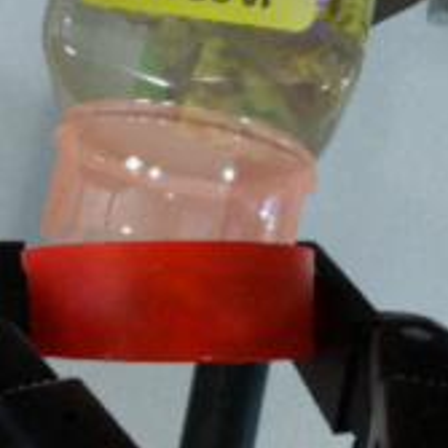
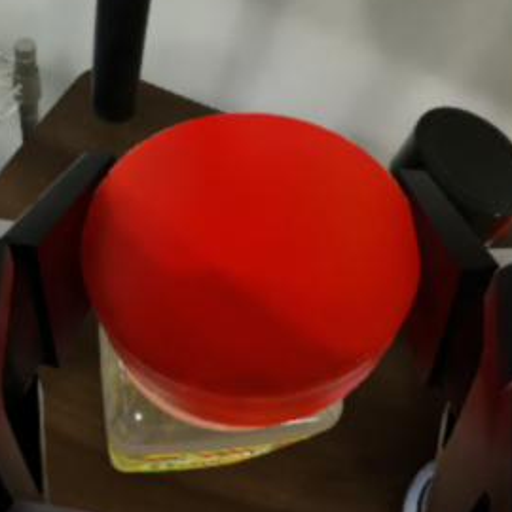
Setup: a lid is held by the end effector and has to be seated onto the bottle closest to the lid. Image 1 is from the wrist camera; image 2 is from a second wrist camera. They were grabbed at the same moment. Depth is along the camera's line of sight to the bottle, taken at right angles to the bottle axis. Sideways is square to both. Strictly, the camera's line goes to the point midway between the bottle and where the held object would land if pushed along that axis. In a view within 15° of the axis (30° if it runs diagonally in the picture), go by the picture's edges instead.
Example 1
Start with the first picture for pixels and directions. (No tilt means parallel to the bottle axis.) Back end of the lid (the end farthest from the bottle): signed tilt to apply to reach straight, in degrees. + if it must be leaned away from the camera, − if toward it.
-4.0°
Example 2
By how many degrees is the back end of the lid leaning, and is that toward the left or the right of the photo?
12.2°, toward the right.
